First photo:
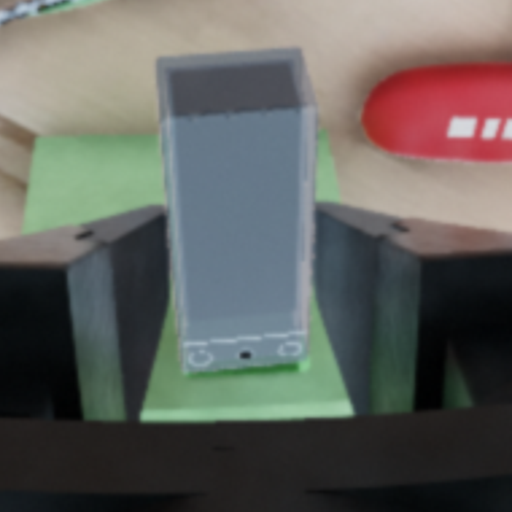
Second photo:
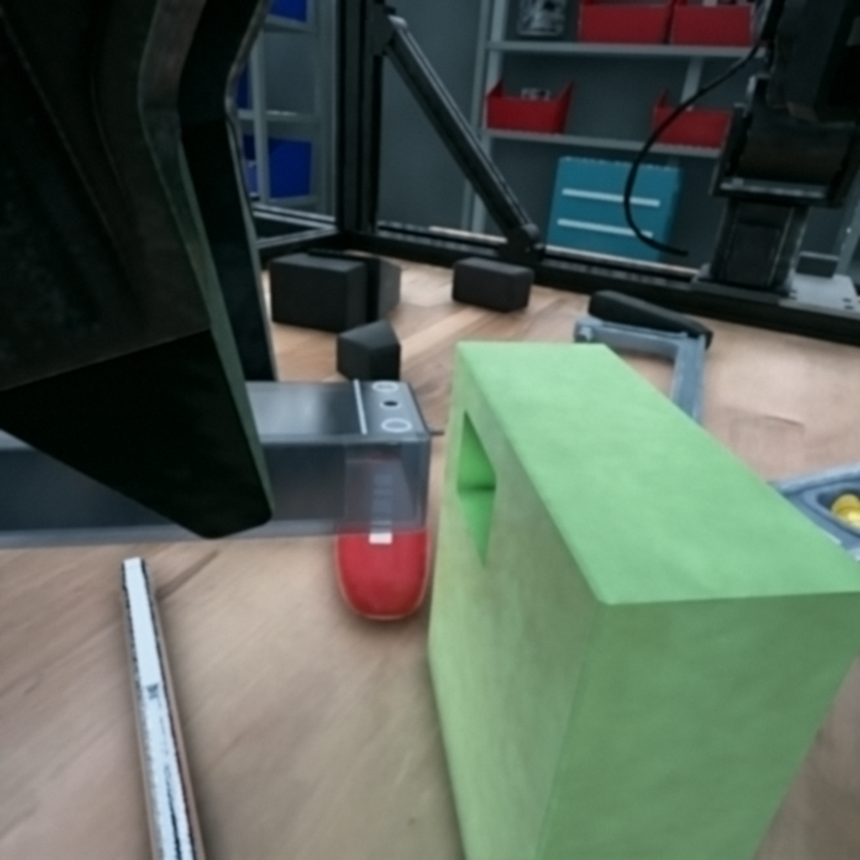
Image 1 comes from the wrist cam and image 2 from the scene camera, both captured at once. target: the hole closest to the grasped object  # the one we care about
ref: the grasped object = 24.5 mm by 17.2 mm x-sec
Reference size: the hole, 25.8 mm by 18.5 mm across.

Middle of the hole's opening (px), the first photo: [244, 339]
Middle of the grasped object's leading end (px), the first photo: [240, 336]
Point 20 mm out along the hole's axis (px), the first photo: [244, 277]
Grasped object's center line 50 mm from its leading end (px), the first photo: [235, 147]
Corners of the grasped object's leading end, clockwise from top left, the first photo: [174, 309], [295, 298], [309, 362], [181, 375]
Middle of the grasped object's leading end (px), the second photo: [418, 451]
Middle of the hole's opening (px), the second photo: [473, 484]
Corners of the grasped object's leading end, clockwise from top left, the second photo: [411, 379], [433, 435], [427, 534], [407, 464]
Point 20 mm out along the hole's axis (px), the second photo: [360, 486]
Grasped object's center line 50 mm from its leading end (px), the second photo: [98, 458]
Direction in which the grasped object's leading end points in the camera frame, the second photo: [0.99, -0.01, 0.17]
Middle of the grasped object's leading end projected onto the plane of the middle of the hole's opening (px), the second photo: [479, 451]
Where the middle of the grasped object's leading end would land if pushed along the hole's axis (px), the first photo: [240, 367]
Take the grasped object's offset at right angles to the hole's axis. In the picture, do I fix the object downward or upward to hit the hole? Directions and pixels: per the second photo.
Fix it downward in the picture.
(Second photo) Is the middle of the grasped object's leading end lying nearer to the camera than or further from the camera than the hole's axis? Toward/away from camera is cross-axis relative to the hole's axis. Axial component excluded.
Nearer
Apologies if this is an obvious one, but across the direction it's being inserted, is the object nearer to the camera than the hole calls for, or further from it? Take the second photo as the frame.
nearer
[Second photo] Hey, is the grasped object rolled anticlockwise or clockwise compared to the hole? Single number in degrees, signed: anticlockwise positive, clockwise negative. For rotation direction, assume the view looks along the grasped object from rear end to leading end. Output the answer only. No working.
+3
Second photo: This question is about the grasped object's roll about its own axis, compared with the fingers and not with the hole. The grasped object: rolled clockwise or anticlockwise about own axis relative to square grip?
Anticlockwise
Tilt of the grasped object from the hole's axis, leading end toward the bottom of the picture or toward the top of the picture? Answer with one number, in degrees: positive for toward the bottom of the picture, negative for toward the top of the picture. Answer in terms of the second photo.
-1
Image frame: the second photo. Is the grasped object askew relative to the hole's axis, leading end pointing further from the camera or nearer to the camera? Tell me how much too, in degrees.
0°
